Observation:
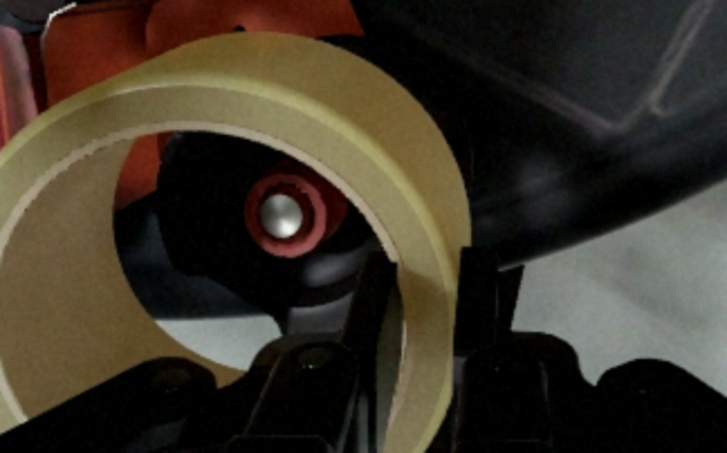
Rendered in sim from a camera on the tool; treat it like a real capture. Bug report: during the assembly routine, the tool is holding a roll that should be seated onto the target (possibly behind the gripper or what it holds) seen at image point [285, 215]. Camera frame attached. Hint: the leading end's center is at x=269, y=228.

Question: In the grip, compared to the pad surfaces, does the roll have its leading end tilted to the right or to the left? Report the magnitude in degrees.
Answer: 0°
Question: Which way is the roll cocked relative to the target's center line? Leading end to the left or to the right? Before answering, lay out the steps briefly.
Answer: Leading end at x=269, y=228
30 mm back along its center line: x=231, y=284
If it were straight, that would be at x=213, y=275
The difference has a component of 16.6 px to the right
At about 4.57 px/mm, that's 16.6 / 4.57 = 3.6 mm
Its tail end leans asin(3.6 / 30) = 7° that way, so its leading end points to the left
So: left
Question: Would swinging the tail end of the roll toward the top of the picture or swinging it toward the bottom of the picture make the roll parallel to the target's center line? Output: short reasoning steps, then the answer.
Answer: Leading end at x=269, y=228
30 mm back along its center line: x=231, y=284
If it were straight, that would be at x=213, y=275
The difference has a component of 8.6 px toward the bottom of the picture
At about 4.64 px/mm, that's 8.6 / 4.64 = 1.9 mm
Its tail end leans asin(1.9 / 30) = 4° that way, so its leading end points toward the top of the picture
So: up
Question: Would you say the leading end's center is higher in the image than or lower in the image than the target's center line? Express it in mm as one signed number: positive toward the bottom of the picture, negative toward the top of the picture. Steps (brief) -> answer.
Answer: Leading end at x=269, y=228, target at x=285, y=215
Gap along the axis ≈ 7.4 mm
Pushed straight on, it lands at x=280, y=219
Its miss has a component of 4.1 px toward the bottom of the picture
Scale that way ≈ 3.85 px/mm
Offset = 4.1 / 3.85 = 1.1 mm
So: +1.1
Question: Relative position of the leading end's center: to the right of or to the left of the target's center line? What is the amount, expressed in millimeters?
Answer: left, 1.2 mm
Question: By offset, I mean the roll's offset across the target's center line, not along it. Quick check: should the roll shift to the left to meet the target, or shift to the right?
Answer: It should shift to the right.
